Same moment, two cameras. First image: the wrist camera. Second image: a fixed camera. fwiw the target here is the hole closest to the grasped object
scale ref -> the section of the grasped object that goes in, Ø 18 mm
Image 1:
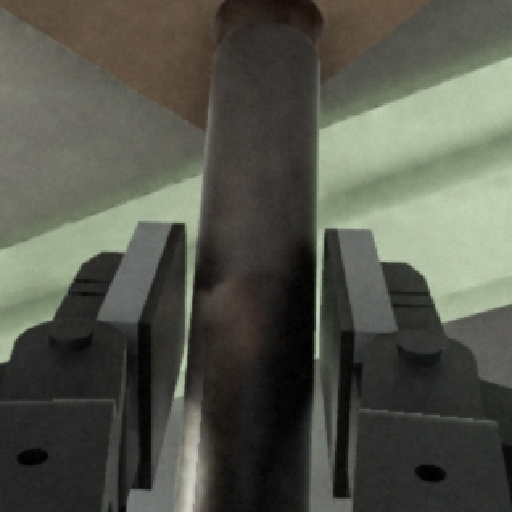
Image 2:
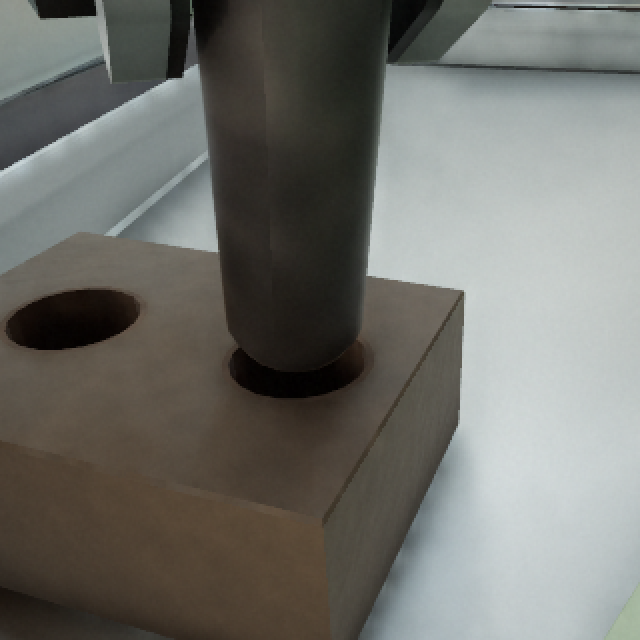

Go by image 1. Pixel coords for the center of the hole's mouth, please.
[268, 28]
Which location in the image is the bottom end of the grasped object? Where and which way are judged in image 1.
[267, 45]
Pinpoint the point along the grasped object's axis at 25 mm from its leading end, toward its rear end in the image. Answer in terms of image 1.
[259, 181]
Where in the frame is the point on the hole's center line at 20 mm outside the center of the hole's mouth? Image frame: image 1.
[264, 111]
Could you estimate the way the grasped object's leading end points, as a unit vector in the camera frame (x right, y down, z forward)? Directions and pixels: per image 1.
[0.05, -0.89, 0.46]
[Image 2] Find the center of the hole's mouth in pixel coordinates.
[299, 359]
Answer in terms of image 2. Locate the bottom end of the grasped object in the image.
[295, 330]
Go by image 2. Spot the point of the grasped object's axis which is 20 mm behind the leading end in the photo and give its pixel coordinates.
[294, 210]
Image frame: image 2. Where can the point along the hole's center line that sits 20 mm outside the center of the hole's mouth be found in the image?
[287, 223]
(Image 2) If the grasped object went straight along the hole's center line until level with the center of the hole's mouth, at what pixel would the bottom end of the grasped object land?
[298, 359]
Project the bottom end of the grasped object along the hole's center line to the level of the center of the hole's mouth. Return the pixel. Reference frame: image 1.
[268, 28]
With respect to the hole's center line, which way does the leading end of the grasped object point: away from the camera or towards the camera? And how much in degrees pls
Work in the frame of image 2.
16° away
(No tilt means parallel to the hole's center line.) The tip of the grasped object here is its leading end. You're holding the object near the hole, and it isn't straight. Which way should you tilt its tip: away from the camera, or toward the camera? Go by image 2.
toward
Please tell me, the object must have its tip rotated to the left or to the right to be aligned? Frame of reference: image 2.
To the right.
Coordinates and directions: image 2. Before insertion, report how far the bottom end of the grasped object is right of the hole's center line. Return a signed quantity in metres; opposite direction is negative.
0.000
